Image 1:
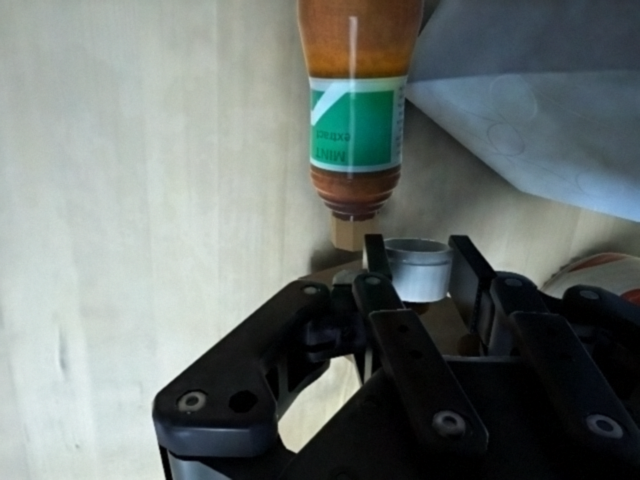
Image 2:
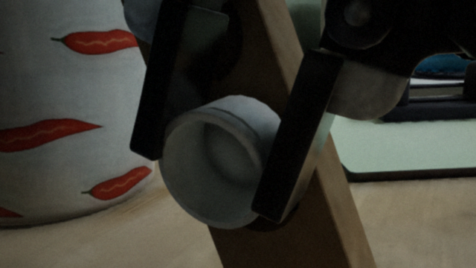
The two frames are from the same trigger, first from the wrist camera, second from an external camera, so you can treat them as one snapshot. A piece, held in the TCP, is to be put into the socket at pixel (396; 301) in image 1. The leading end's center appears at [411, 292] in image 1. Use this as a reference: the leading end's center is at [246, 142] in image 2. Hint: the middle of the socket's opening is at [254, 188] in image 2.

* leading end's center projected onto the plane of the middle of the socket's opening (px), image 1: [409, 323]
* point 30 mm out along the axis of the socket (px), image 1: [400, 239]
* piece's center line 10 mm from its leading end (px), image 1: [413, 268]
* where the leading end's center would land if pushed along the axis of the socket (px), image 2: [265, 130]
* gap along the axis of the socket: 14 mm
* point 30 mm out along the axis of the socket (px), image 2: [210, 231]
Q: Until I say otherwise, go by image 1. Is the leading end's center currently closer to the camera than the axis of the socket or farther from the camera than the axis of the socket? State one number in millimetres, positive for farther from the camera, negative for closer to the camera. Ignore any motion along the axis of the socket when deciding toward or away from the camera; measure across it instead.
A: -19
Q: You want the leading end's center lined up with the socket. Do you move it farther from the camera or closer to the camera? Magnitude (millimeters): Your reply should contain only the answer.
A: 19 mm farther
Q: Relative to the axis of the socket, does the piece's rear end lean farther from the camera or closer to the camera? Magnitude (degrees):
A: 8 degrees farther
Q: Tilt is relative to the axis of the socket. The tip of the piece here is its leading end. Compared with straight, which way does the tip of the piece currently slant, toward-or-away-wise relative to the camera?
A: Toward the camera
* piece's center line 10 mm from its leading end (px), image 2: [228, 157]
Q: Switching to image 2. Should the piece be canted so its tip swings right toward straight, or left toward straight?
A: Left
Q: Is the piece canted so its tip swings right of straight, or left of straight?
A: Right
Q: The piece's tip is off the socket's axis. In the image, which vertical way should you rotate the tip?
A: Down
